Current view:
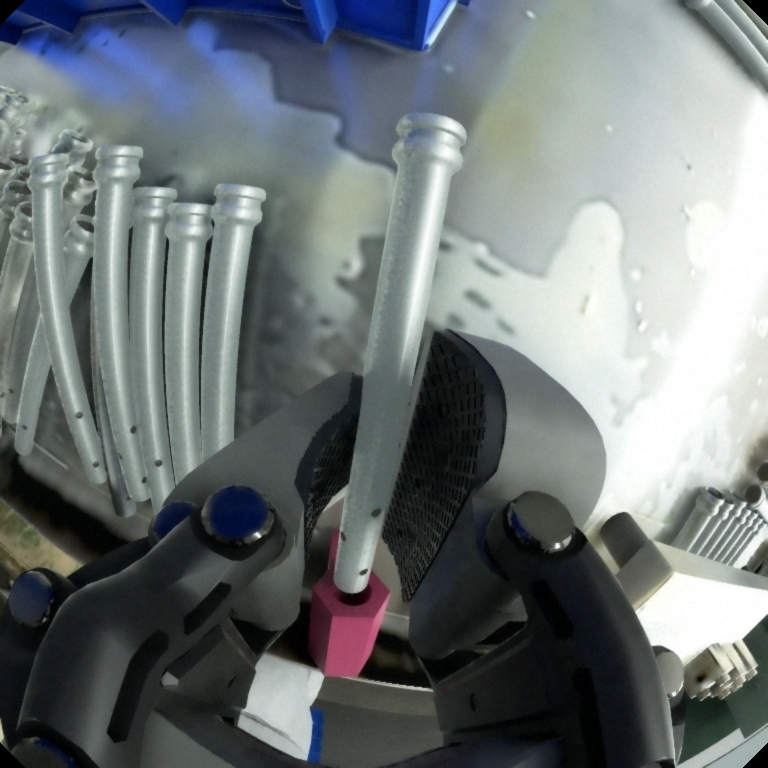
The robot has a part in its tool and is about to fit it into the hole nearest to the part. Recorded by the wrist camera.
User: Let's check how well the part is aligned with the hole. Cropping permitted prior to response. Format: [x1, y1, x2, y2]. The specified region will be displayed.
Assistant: [290, 450, 460, 620]
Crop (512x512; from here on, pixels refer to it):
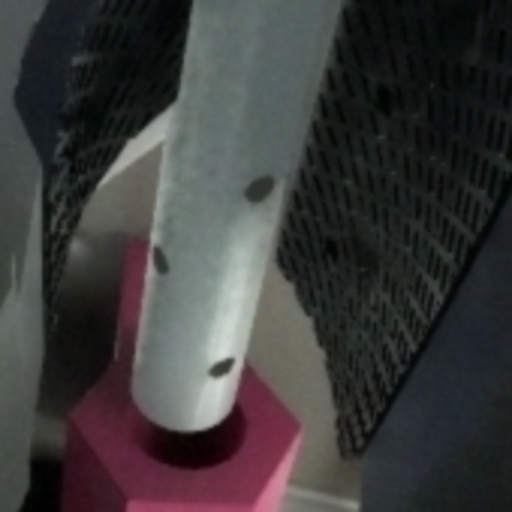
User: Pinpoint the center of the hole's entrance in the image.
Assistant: (187, 421)
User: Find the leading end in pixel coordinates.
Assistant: (182, 394)
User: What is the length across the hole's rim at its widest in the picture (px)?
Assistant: 122
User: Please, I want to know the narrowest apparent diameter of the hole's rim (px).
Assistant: 91
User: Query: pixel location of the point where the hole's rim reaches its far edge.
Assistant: (195, 378)
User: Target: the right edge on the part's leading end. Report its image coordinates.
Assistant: (233, 403)
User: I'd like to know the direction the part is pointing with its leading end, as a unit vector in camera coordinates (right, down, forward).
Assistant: [-0.17, 0.93, 0.34]
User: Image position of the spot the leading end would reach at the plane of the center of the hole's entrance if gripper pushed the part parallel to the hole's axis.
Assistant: (180, 406)
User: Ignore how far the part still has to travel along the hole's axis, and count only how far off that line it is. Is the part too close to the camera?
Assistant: No.
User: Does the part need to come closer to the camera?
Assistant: Yes.
